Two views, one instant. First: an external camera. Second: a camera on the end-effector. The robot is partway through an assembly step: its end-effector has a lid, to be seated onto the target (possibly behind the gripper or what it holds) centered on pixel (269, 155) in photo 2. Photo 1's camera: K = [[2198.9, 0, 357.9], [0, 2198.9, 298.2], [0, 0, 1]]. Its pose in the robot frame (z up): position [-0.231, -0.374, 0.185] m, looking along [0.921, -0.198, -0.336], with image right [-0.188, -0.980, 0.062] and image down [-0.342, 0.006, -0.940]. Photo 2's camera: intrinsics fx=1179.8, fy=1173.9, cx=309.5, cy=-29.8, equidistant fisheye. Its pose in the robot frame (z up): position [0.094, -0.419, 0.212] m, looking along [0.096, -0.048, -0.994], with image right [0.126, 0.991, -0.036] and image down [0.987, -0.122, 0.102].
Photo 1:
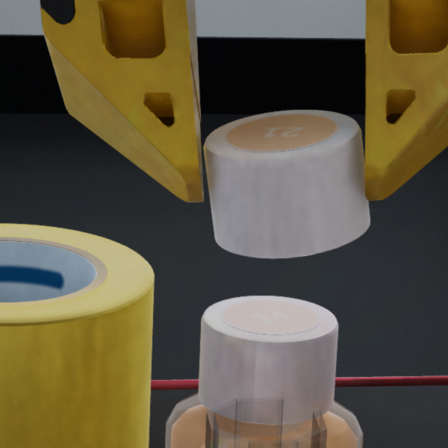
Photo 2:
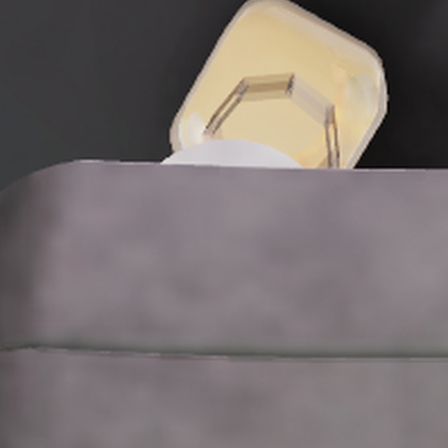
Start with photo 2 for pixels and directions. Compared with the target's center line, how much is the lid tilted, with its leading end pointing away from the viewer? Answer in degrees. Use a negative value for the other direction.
5
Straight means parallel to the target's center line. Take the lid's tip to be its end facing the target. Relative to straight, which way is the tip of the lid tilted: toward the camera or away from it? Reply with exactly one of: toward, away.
away
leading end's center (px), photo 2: (228, 240)
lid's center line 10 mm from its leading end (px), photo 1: (286, 178)
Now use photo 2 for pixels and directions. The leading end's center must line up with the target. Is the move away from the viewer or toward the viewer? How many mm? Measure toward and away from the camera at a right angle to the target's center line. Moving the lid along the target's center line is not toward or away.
3.2 mm toward
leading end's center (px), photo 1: (292, 230)
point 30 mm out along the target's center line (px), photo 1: (274, 267)
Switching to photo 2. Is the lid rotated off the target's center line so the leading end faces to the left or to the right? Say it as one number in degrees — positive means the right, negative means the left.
-8
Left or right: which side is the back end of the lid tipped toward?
Right
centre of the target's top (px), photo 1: (266, 420)
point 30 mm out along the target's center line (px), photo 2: (254, 210)
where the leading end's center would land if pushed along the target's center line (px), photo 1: (282, 415)
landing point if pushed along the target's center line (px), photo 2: (251, 169)
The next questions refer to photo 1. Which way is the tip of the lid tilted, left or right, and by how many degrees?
Right, 9 degrees
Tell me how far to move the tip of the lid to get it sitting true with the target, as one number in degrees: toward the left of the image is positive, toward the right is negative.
9°
